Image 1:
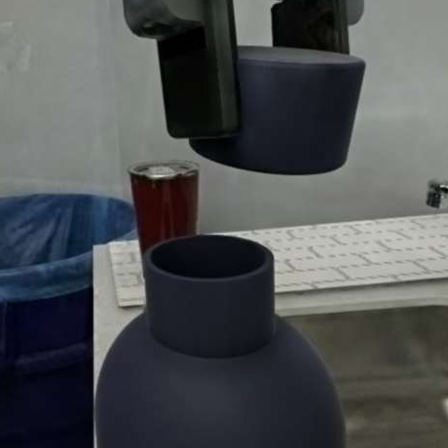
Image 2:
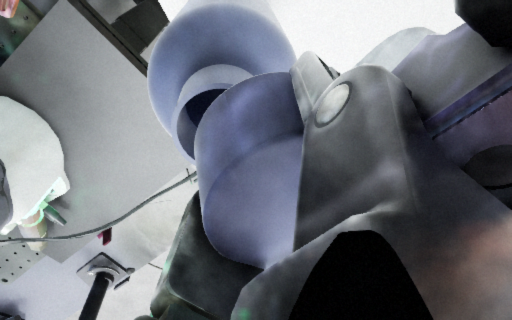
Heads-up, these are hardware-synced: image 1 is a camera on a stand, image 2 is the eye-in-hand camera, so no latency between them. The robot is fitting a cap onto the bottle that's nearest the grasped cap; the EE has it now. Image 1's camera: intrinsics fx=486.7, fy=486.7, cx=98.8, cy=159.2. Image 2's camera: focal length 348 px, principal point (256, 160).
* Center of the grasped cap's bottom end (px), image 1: (263, 150)
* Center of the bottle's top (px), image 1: (206, 255)
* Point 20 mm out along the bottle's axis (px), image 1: (203, 187)
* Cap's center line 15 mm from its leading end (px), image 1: (271, 98)
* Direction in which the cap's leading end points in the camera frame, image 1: [-0.03, 0.95, 0.32]
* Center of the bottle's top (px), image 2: (221, 131)
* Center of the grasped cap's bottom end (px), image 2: (270, 142)
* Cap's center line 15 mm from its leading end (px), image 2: (285, 176)
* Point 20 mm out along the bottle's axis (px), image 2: (219, 160)
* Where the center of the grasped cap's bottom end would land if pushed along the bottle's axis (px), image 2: (263, 102)
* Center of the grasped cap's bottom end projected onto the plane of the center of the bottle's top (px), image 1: (265, 245)
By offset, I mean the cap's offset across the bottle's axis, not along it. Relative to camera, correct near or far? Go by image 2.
Far
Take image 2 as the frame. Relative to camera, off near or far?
Near
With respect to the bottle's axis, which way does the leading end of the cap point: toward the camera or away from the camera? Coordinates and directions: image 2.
Toward
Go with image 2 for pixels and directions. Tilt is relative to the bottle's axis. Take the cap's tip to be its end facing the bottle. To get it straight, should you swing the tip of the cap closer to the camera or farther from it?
farther
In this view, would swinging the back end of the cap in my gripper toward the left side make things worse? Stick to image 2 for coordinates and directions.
No
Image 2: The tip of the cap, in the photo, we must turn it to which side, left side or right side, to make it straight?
right
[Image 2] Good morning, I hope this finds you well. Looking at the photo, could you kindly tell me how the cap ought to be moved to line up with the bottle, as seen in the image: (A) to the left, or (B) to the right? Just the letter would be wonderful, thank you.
A
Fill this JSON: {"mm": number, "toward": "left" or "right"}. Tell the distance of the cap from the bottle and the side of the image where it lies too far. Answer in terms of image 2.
{"mm": 15.3, "toward": "right"}
